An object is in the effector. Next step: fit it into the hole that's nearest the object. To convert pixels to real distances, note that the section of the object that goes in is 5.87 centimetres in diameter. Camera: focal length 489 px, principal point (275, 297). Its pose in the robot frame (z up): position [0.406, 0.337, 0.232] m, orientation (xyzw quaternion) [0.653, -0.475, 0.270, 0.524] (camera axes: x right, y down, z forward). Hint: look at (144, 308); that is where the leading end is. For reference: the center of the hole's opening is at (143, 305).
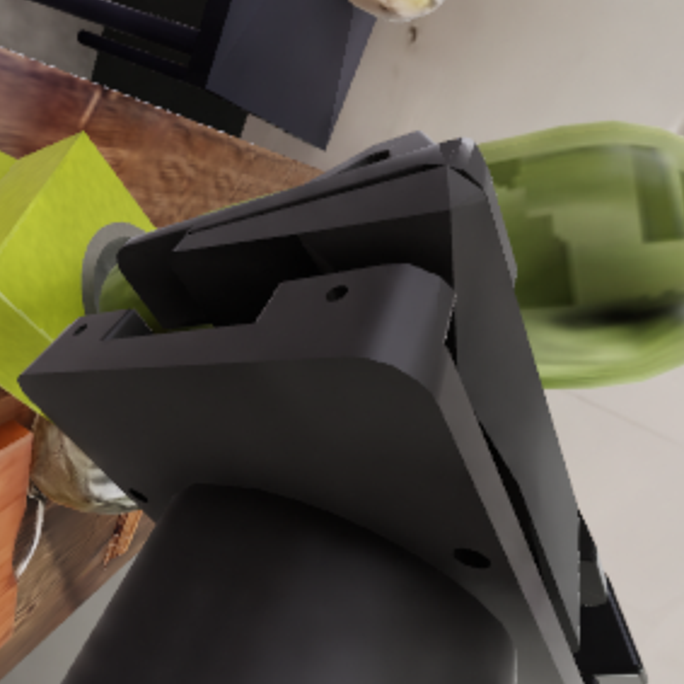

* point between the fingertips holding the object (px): (435, 239)
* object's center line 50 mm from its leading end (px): (234, 298)
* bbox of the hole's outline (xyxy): [93, 236, 183, 375]
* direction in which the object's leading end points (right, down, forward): [-0.81, 0.09, 0.58]
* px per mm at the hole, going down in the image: 2.2
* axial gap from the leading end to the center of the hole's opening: 8.3 mm
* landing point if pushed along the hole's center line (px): (128, 313)
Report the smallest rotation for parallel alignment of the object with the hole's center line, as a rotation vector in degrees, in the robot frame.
[12, 8, -10]
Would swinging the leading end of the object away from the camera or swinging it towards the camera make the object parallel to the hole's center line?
towards
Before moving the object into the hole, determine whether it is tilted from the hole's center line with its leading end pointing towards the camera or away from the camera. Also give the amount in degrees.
away, 17 deg
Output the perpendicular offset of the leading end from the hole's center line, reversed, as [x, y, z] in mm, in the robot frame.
[2.6, -12.6, -2.1]
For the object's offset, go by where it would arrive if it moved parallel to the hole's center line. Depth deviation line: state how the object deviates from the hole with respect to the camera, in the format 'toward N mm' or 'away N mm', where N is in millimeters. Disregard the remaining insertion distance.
toward 12.9 mm
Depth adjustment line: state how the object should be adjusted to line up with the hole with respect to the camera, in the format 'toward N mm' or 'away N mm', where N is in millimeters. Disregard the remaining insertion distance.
away 12.9 mm
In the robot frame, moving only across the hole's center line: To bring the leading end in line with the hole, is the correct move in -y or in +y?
-y
